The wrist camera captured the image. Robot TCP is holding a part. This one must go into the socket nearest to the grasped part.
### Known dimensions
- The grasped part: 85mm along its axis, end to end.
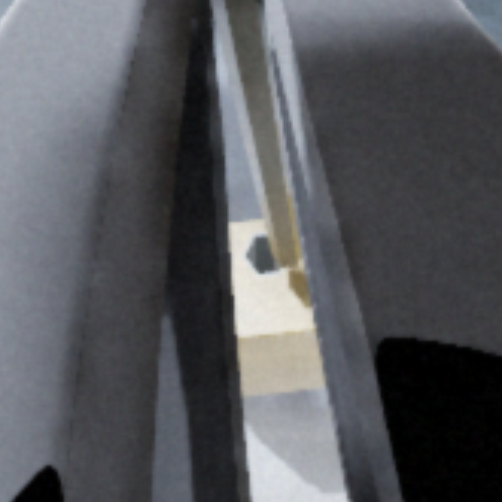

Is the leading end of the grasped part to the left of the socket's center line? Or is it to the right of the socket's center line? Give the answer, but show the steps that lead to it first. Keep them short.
Leading end at [288, 253], socket at [266, 253]
Gap along the axis ≈ 7.2 mm
Pushed straight in, it lands at [287, 270]
Its miss has a component of 20.8 px right
Scale that way ≈ 5.67 px/mm
Offset = 20.8 / 5.67 = 3.7 mm
Final answer: Right
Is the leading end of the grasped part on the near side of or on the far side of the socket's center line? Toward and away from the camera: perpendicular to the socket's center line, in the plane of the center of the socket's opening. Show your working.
Leading end at [288, 253], socket at [266, 253]
Gap along the axis ≈ 7.2 mm
Pushed straight in, it lands at [287, 270]
Its miss has a component of 16.1 px to the near side
Scale that way ≈ 5.21 px/mm
Offset = 16.1 / 5.21 = 3.1 mm
Final answer: Near side
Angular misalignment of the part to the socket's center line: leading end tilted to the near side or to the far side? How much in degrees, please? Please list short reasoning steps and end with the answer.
If it were straight, the part would be seen about 24° from end-on
It's seen about 21° from end-on
Its back end leans 24 - 21 = 3° to the near side, so its leading end points to the far side
Final answer: Far side, 3°
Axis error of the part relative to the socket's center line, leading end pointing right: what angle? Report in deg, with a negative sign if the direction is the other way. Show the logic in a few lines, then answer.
Leading end at [288, 253]
50 mm back along its center line: [258, 87]
If it were straight, that would be at [297, 65]
The difference has a component of 38.6 px left
At about 9.39 px/mm, that's 38.6 / 9.39 = 4.1 mm
Its back end leans asin(4.1 / 50) = 5° that way, so its leading end points right
Final answer: 5
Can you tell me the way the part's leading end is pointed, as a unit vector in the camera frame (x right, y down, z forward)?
[0.02, 0.47, 0.88]
